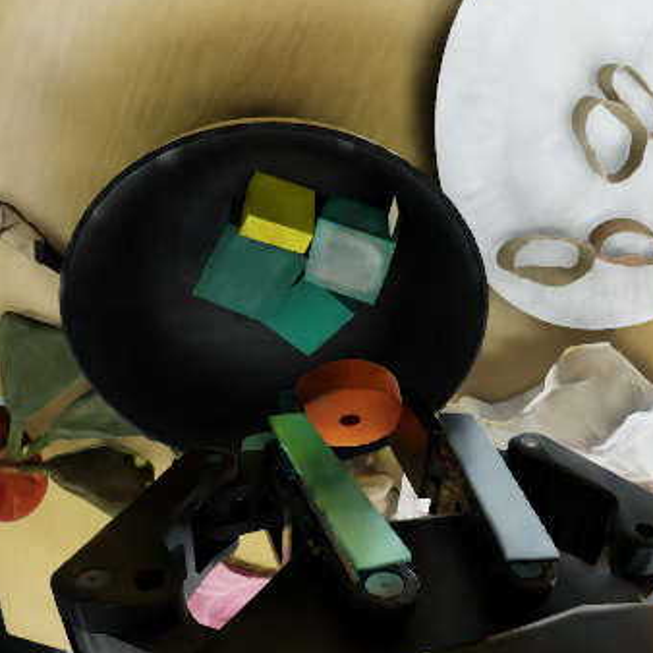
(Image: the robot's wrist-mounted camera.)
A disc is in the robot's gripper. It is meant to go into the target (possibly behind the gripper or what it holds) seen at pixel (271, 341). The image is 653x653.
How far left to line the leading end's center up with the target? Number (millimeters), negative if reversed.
26.1
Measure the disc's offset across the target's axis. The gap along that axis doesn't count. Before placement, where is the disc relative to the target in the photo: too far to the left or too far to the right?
It's too far to the right.
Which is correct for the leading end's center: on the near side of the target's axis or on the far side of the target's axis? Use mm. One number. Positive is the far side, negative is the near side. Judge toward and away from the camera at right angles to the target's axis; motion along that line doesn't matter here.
-2.2
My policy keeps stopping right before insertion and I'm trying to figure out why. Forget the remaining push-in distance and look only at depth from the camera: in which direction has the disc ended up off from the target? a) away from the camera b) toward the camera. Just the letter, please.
b
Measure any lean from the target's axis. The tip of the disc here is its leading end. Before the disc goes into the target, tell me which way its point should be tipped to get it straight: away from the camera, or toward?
Away
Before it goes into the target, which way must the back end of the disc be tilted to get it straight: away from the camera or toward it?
The back end must be tilted 9.4° toward the camera.
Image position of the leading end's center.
(345, 392)
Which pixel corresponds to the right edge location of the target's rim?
(478, 331)
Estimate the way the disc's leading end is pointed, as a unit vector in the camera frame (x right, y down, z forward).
[0.03, -0.79, 0.62]
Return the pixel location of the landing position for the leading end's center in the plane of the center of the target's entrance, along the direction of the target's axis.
(338, 334)
